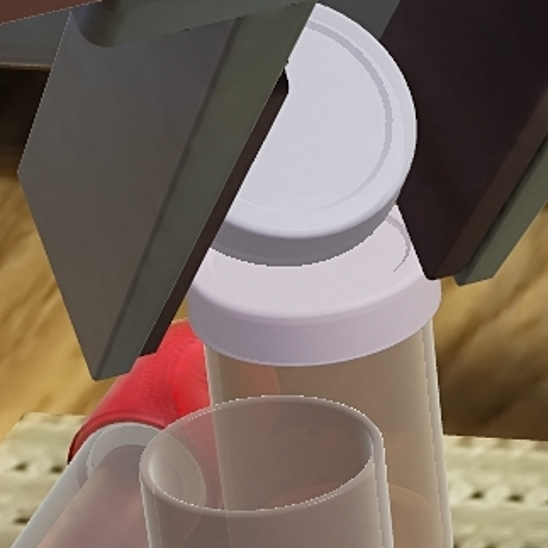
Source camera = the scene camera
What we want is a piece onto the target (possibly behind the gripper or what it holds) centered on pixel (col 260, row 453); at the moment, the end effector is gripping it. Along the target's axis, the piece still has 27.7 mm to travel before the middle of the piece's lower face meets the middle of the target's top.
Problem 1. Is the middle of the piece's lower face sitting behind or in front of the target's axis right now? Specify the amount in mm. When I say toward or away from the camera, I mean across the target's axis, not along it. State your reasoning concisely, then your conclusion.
Leading end at [269, 144], target at [260, 453]
Gap along the axis ≈ 27.7 mm
Pushed straight on, it lands at [302, 428]
Its miss has a component of 19.3 px away from the viewer
Scale that way ≈ 5.52 px/mm
Offset = 19.3 / 5.52 = 3.5 mm
Answer: 3.5 mm behind
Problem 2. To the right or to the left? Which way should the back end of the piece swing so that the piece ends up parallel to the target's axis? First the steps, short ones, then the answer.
Leading end at [269, 144]
10 mm back along its center line: [293, 87]
If it were straight, that would be at [257, 37]
The difference has a component of 30.0 px to the right
At about 11.93 px/mm, that's 30.0 / 11.93 = 2.5 mm
Its back end leans asin(2.5 / 10) = 14° that way, so its leading end points to the left
Answer: Left
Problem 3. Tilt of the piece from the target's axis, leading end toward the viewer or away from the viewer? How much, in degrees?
37° away
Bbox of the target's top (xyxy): [139, 393, 383, 515]
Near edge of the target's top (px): [267, 513]
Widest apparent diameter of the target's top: 246 px
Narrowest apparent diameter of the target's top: 118 px
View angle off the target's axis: 61°
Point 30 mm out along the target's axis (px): [224, 143]
